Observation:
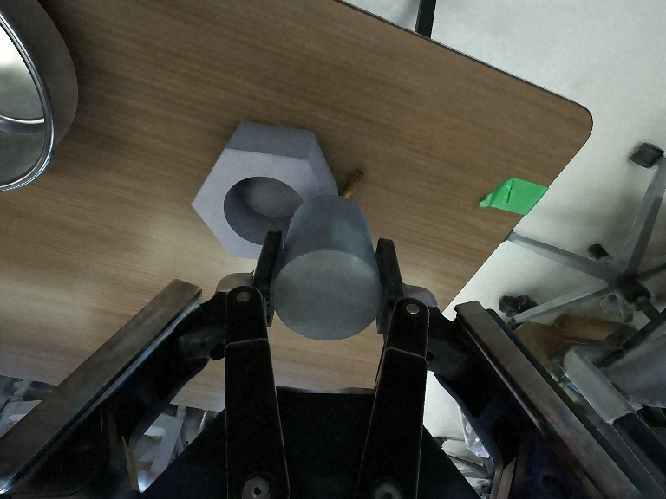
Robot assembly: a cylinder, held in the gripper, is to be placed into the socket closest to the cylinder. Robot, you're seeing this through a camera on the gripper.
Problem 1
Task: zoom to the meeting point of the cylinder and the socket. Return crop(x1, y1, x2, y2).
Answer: crop(160, 60, 550, 450)
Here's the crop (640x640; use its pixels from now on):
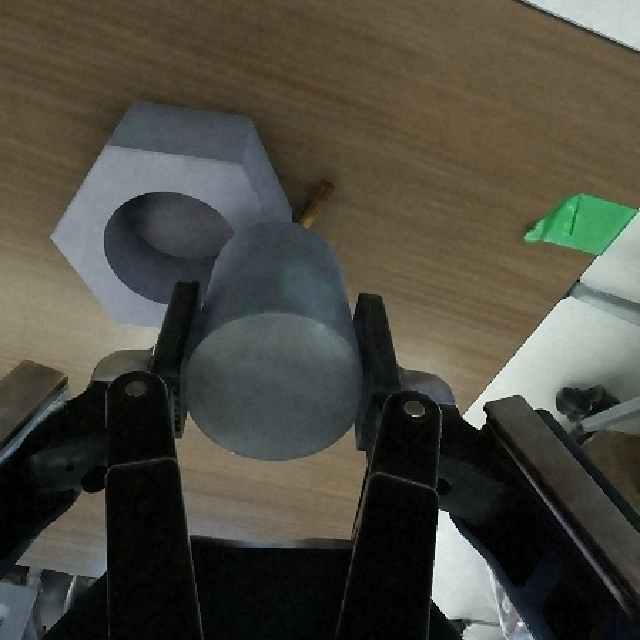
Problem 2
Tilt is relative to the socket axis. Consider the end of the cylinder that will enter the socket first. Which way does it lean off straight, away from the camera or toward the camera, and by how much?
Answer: Away from the camera, 11.2°
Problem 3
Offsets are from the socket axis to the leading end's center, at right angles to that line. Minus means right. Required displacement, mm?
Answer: 36.8 mm
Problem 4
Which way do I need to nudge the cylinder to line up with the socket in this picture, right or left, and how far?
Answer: Left, 36.8 mm
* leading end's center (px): (277,282)
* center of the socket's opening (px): (172,253)
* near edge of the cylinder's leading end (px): (291,221)
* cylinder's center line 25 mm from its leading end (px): (276,318)
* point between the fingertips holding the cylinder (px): (277,311)
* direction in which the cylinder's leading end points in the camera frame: [0.00, -0.47, 0.88]
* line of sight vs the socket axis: 35.3°
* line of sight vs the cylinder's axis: 25.1°
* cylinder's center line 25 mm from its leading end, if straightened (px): (275,332)
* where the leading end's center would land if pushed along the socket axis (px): (278,261)
